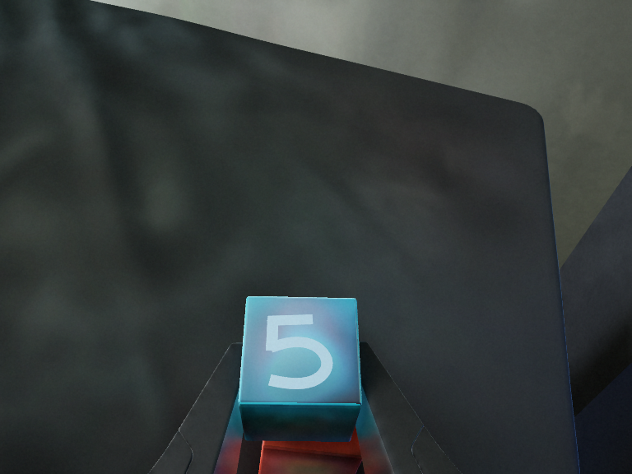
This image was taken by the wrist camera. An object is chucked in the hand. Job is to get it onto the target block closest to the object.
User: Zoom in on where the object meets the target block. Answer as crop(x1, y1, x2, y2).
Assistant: crop(170, 204, 440, 474)
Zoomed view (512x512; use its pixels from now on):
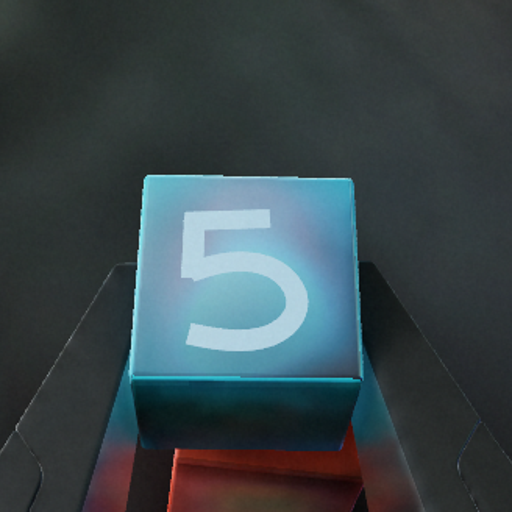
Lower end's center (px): (243, 354)
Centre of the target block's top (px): (276, 380)
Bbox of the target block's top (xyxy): [172, 288, 369, 483]
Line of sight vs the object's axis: 21.3 degrees
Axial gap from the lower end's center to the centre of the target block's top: 8.6 mm
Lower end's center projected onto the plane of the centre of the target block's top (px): (238, 379)

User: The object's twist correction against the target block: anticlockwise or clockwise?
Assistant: The twist correction is clockwise.

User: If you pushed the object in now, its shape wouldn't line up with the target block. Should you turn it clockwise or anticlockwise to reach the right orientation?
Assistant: Turn it clockwise.

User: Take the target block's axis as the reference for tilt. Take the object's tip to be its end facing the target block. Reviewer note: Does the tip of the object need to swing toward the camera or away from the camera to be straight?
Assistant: The tip needs to swing 6.6° toward the camera.

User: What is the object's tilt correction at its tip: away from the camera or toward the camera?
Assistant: The tip needs 6.6° toward the camera.

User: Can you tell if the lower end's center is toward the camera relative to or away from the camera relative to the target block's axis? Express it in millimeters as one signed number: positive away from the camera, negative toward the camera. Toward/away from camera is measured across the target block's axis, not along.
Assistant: -1.4

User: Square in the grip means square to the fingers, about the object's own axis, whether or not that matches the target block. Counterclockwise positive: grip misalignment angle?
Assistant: -1.7°

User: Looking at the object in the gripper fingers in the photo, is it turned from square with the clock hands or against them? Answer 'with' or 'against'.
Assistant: with

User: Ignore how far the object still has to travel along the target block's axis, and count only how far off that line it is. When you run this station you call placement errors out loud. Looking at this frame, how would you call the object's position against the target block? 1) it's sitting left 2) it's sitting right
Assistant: 1

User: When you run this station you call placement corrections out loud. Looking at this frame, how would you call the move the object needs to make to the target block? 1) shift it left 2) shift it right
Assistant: 2
